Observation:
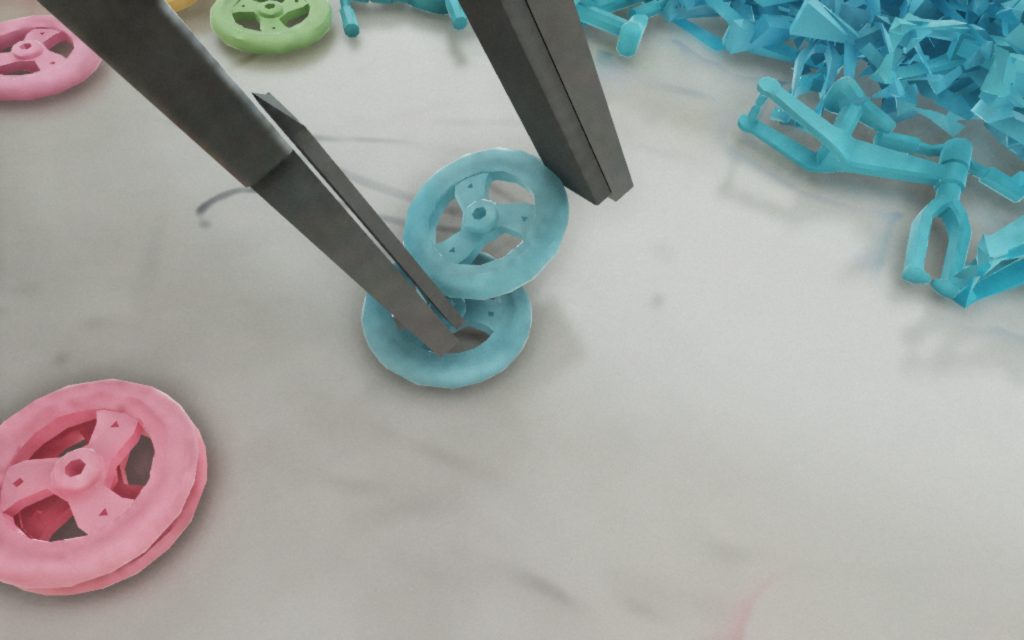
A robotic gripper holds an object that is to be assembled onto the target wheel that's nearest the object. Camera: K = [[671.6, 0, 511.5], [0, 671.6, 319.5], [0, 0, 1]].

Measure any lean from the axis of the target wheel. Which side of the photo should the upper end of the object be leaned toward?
The right.
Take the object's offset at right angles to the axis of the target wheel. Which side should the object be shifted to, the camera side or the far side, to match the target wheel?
The camera side, 11.5 mm.
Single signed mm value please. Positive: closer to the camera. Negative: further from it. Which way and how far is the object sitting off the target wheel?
-11.5
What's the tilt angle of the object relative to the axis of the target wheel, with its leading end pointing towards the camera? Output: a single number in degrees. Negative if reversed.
-9.1
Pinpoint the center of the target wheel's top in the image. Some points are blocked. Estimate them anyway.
(447, 304)
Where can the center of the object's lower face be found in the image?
(488, 228)
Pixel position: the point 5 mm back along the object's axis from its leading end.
(479, 213)
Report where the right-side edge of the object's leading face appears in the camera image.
(570, 213)
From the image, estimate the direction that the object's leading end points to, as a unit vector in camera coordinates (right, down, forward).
[0.29, 0.43, 0.86]
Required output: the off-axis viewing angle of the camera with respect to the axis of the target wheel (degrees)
37.3°
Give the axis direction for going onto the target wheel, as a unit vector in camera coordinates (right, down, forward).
[-0.06, 0.59, 0.81]
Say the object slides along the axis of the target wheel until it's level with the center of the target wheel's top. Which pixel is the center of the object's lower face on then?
(487, 256)
